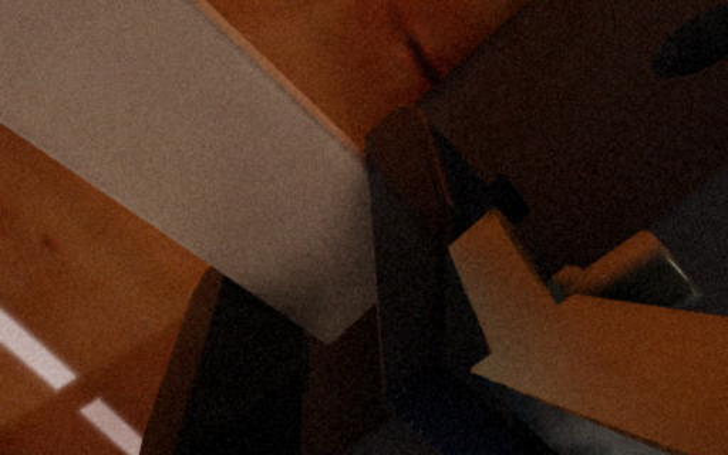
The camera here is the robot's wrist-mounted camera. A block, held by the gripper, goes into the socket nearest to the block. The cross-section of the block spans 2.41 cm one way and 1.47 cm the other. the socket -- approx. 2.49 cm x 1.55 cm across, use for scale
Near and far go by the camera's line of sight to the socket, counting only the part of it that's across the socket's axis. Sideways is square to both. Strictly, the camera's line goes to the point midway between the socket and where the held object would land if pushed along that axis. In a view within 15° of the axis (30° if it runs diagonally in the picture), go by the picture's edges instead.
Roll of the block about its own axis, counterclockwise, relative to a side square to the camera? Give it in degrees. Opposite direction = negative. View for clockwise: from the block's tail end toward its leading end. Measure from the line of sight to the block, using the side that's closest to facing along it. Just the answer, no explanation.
-13.4

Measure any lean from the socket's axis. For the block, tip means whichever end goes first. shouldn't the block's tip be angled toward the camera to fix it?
yes

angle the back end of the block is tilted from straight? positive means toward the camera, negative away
+9.3°

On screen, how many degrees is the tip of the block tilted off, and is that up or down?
2.0°, up

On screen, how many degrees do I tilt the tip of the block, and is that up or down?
2.0°, down

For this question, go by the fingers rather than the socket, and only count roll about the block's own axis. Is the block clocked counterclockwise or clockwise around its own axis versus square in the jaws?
counterclockwise

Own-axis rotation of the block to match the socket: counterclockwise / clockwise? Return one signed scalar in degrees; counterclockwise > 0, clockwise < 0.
-6.1

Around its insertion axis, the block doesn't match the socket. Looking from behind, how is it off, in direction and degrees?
Counter-clockwise by 6.1°
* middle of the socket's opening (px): (456, 239)
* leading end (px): (372, 269)
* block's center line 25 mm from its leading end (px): (257, 175)
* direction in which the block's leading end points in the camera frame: [0.65, 0.56, 0.52]
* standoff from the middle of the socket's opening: 7.4 mm
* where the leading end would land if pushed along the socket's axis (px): (402, 297)
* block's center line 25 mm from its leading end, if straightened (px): (257, 163)
